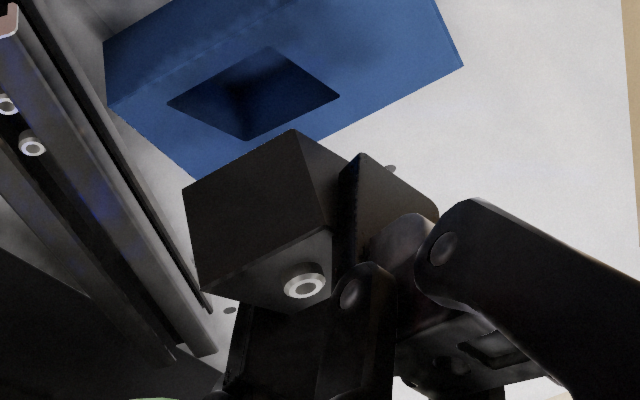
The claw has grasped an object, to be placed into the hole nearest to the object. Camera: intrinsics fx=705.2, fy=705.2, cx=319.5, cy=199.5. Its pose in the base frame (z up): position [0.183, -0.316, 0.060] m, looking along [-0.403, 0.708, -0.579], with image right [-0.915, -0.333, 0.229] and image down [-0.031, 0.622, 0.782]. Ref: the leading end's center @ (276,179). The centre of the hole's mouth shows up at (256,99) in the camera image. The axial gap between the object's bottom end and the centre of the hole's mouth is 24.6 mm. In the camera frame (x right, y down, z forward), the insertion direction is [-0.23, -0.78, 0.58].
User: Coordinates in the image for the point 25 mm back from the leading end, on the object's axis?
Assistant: (305,278)

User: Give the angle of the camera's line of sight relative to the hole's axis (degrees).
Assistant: 45.5 deg

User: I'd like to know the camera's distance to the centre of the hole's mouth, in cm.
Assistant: 16.5 cm

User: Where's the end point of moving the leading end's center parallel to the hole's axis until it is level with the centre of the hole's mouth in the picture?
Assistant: (255,97)

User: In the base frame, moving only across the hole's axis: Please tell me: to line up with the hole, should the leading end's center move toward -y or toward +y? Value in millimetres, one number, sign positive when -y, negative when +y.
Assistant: -0.7

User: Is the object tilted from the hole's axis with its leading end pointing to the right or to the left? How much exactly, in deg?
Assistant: Left, 1.7 deg

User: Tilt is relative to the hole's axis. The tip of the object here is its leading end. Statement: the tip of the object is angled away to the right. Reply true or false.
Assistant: false

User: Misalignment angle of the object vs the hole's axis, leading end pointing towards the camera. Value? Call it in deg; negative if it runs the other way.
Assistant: -1.2

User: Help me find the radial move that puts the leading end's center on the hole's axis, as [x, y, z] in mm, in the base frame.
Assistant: [-0.2, 0.7, 0.0]

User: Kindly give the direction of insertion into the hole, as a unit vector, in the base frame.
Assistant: [0.00, 0.00, -1.00]

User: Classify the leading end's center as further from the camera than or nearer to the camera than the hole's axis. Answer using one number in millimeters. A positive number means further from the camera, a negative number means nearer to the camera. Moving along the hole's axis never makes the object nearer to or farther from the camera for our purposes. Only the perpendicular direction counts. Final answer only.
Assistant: -0.8
